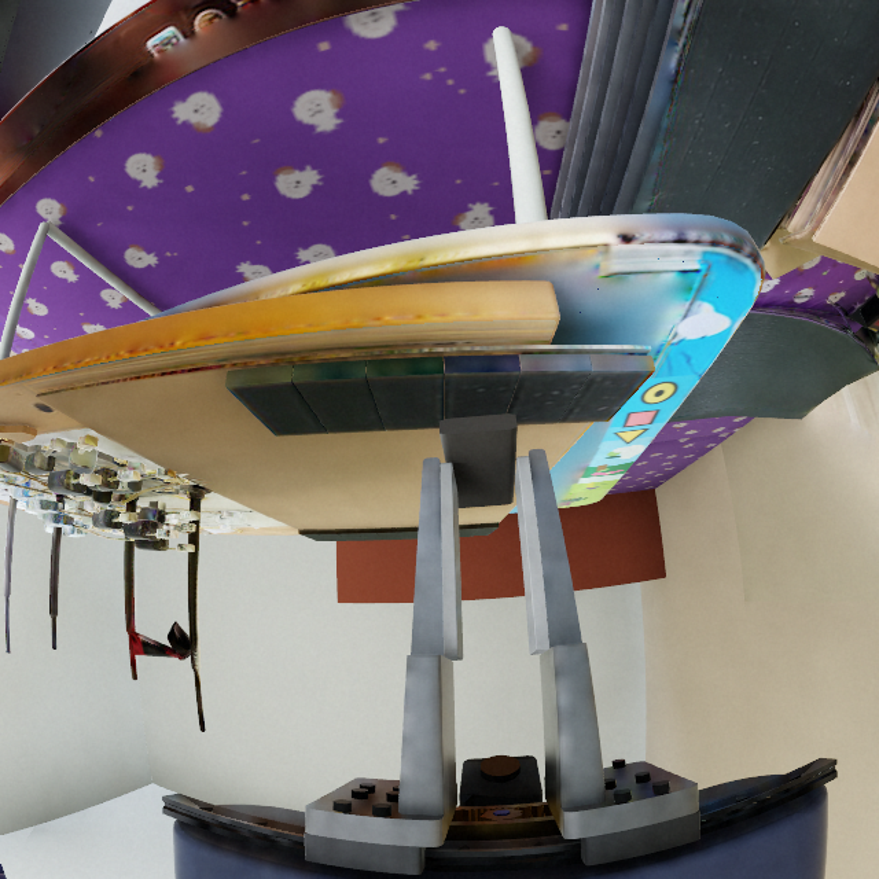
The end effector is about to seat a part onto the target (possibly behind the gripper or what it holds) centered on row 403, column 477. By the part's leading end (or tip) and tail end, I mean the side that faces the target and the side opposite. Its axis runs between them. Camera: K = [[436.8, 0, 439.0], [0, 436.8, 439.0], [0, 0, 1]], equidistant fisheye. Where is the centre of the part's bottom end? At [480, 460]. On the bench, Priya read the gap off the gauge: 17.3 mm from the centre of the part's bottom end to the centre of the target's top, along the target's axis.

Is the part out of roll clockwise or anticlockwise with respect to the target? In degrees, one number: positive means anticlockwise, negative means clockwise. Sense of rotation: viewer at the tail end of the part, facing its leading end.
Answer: 6
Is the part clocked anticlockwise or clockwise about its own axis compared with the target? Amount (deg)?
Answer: 6° anticlockwise
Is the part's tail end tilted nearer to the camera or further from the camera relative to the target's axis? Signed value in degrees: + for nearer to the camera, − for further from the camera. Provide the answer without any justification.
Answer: 15
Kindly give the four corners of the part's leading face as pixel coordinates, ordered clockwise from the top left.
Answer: [439, 419], [515, 412], [511, 491], [454, 495]
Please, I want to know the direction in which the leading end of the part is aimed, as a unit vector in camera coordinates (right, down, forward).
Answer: [-0.02, -0.83, 0.56]
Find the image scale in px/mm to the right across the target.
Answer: 3.4
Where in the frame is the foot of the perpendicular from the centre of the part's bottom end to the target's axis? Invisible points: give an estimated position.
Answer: [482, 460]
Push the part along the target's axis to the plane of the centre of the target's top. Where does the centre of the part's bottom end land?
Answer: [476, 403]
